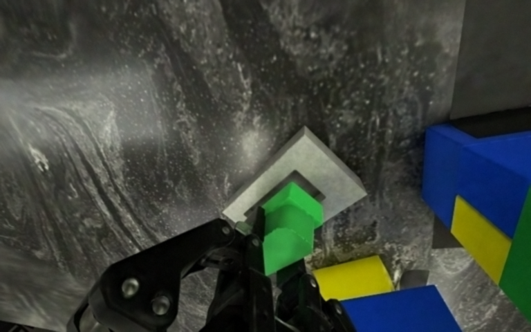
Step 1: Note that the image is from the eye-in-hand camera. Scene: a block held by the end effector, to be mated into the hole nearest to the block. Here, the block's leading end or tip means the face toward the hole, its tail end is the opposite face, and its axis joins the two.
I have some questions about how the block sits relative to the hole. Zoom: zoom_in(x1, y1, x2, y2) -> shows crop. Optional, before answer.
zoom_in(220, 140, 370, 290)
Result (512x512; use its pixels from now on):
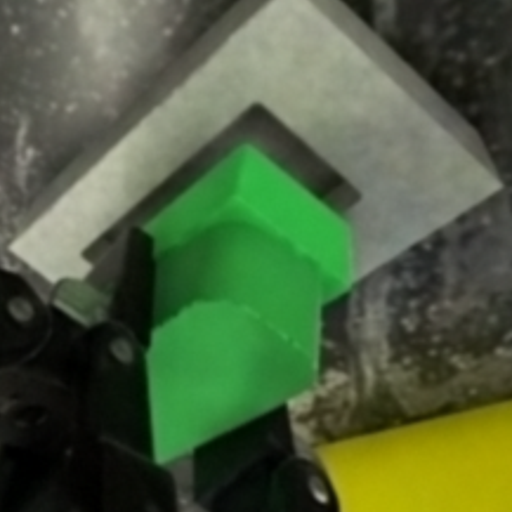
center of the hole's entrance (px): (211, 227)
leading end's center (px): (207, 252)
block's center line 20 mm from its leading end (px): (191, 318)
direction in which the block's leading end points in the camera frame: [0.24, -0.51, 0.83]
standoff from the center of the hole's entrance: 6.9 mm
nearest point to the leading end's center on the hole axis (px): (208, 245)
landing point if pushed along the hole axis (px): (210, 234)
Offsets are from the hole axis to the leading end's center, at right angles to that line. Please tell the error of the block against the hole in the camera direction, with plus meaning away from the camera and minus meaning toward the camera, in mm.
+2.2 mm
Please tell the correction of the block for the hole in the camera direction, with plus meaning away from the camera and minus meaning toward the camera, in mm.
-2.2 mm
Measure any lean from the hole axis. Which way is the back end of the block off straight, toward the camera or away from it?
Away from the camera, by 5°.
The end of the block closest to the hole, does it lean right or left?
It leans right.
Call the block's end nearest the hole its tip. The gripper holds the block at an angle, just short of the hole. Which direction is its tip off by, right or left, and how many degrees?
Right, 3 degrees
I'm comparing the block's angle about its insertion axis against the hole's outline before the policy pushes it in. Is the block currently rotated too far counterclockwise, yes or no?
Yes.
